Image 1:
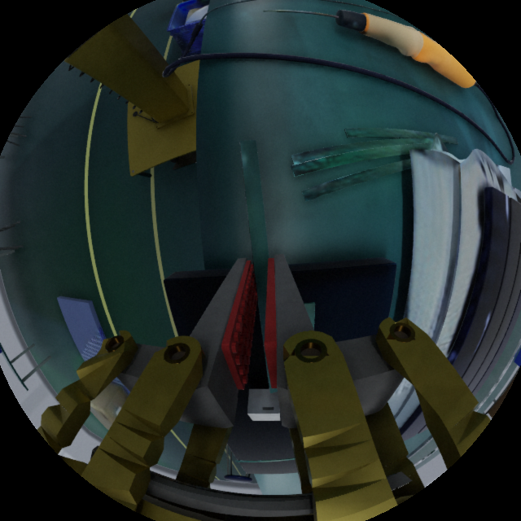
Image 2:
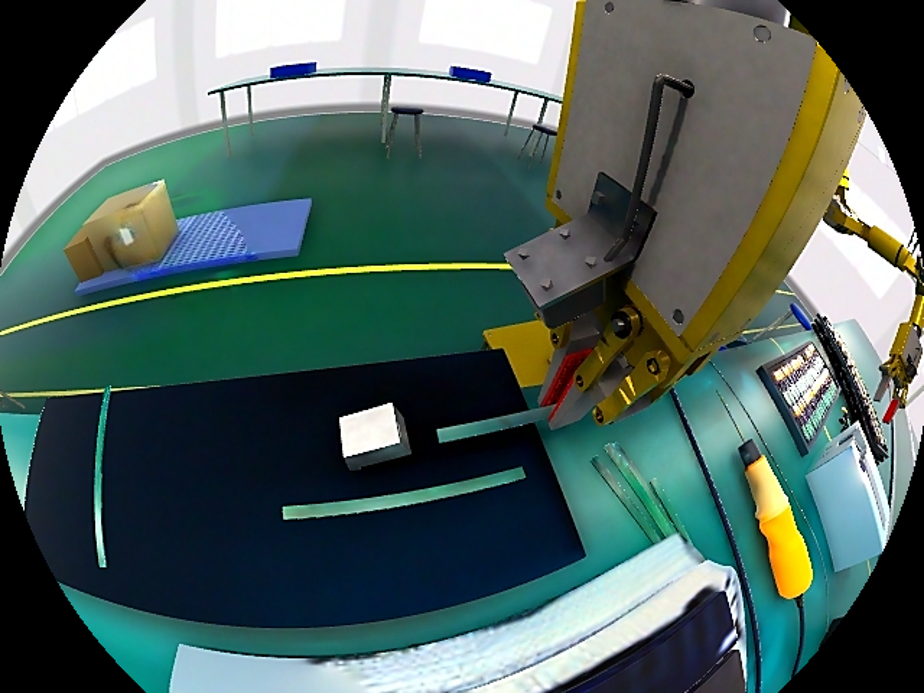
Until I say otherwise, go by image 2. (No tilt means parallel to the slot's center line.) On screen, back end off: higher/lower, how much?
Lower, 6.3°

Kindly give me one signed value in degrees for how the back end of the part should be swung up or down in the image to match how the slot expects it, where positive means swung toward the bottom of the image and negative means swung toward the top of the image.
-6.3°

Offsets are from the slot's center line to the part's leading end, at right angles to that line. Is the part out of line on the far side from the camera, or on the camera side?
On the far side from the camera, 5.5 mm.

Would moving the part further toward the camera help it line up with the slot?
Yes

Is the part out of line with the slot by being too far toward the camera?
No

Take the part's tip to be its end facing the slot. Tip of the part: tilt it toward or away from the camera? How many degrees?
Away, 19.7°

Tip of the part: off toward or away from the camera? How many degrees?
Toward, 19.7°

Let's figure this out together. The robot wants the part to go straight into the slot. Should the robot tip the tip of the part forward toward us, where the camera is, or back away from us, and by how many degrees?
Back away from us, 19.7 degrees.

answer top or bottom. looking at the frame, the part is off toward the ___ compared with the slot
bottom

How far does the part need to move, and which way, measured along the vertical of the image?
9.3 mm toward the top
